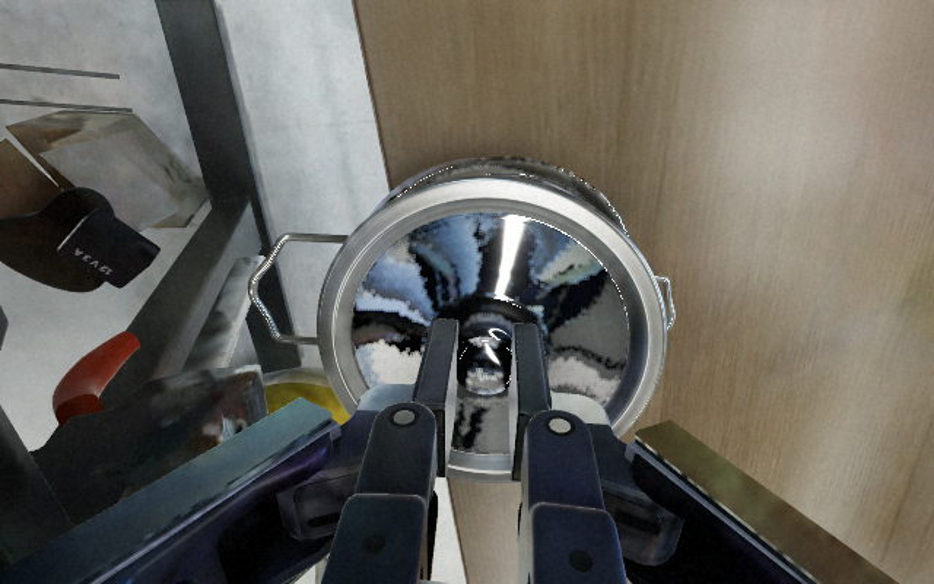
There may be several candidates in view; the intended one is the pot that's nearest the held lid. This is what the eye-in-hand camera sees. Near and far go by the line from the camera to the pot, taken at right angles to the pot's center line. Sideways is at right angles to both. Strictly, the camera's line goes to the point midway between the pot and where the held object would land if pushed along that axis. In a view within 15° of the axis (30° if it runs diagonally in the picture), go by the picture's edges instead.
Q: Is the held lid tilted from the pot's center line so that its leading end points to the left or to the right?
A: Right
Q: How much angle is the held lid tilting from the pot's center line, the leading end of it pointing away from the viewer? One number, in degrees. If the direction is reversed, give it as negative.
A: 10
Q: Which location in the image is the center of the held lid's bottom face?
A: (487, 346)
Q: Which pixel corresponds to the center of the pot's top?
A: (493, 316)
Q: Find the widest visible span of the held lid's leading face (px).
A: 294
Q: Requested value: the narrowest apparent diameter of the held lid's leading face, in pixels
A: 255
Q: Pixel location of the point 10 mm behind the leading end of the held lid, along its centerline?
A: (485, 364)
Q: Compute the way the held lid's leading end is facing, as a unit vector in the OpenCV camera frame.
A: [0.09, -0.41, 0.91]
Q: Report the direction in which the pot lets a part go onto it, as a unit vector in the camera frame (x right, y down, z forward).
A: [-0.23, -0.43, 0.87]
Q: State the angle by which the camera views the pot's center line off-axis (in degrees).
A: 33
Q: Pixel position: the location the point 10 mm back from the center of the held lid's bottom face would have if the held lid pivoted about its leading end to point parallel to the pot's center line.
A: (497, 365)
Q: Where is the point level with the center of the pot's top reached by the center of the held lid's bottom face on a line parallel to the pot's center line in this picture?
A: (474, 320)
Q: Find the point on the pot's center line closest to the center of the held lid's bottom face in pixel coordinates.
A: (508, 341)
